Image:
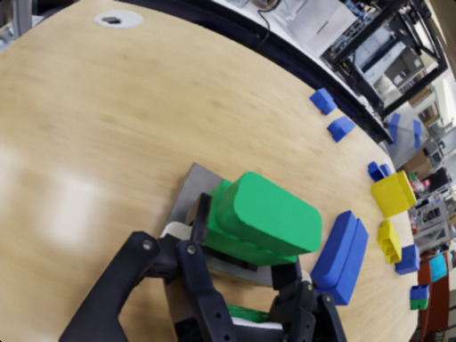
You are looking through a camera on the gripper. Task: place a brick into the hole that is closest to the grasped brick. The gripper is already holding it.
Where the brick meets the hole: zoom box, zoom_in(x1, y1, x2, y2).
zoom_in(140, 150, 320, 330)
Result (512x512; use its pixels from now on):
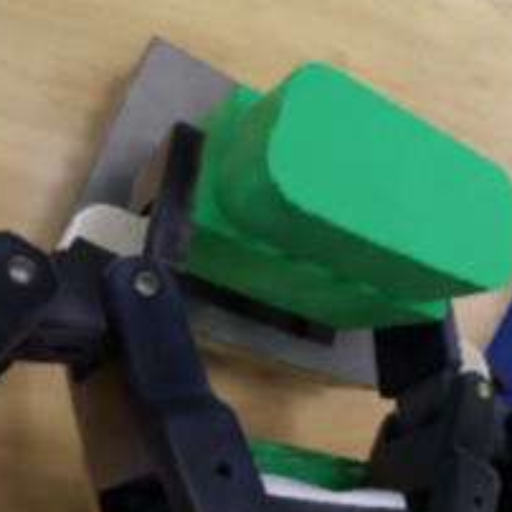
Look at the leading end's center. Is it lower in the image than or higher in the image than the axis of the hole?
higher
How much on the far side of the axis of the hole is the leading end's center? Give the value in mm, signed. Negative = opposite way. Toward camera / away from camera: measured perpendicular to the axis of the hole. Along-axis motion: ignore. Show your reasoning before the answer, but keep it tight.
Leading end at (263, 241), hole at (249, 254)
Gap along the axis ≈ 3.2 mm
Pushed straight in, it lands at (258, 243)
Its miss has a component of 12.0 px to the far side
Scale that way ≈ 3.29 px/mm
Offset = 12.0 / 3.29 = 3.6 mm
=> 3.6
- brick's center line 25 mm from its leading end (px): (316, 222)
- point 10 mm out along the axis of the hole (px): (267, 249)
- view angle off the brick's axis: 30°
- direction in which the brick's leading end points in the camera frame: [-0.46, 0.44, 0.78]
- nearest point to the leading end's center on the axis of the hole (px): (254, 253)
